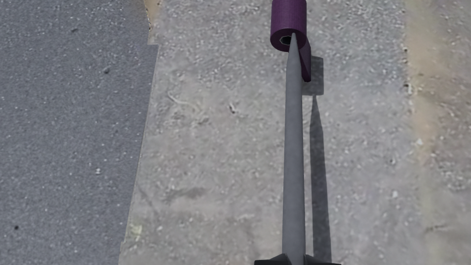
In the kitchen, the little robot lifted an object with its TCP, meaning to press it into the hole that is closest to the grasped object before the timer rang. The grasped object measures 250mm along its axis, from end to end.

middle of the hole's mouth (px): [288, 40]
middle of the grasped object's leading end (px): [293, 33]
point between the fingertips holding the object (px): [293, 256]
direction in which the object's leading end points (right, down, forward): [0.06, -0.82, 0.58]
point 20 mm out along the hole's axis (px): [287, 68]
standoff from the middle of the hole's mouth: 0.9 mm
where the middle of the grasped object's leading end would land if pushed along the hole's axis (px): [293, 32]
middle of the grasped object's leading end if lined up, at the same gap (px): [288, 41]
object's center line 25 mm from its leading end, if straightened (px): [293, 69]

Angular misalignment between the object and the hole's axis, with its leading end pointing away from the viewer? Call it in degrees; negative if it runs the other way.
4

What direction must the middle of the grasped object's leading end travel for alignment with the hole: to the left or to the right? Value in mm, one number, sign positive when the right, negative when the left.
-3.0

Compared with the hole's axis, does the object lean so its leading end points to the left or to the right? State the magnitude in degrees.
1° left

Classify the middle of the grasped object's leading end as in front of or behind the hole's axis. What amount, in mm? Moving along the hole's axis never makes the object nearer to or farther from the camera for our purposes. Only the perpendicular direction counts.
6.5 mm in front

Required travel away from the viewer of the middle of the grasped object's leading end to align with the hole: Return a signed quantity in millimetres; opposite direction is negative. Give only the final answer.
6.5
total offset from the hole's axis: 7.2 mm
